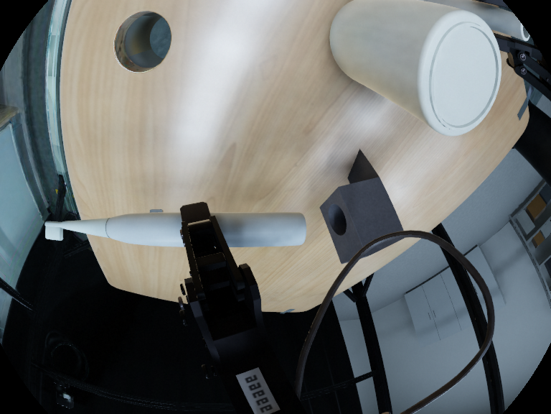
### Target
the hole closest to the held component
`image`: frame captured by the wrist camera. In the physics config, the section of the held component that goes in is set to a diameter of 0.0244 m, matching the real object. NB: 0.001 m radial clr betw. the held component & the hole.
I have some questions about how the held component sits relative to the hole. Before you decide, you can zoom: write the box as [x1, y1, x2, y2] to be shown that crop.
[210, 120, 400, 310]
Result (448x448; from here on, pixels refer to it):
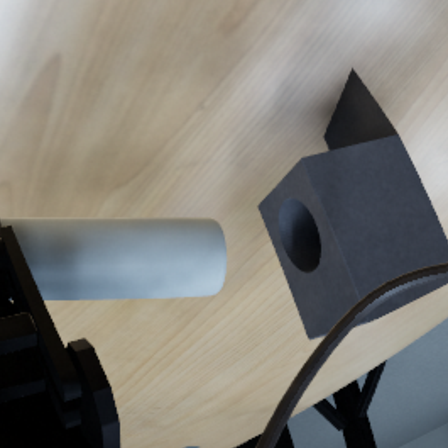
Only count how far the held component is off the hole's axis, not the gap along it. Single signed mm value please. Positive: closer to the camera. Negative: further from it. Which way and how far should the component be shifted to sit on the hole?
-3.7
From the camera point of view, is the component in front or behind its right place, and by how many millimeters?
In front, 3.7 mm
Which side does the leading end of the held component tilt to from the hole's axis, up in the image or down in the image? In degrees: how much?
Down, 14°
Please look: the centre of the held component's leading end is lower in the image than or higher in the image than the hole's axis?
Higher
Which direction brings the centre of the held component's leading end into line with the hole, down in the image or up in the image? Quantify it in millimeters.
Down, 1.7 mm
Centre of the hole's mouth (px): (298, 235)
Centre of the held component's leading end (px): (214, 256)
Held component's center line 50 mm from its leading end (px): (51, 259)
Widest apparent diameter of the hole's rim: 77 px
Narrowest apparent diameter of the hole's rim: 38 px
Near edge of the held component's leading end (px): (228, 251)
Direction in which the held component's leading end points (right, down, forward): [0.98, 0.00, 0.22]
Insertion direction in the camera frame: [0.94, -0.24, 0.26]
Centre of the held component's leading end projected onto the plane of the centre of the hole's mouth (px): (302, 229)
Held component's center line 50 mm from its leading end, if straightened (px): (57, 300)
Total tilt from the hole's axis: 14°
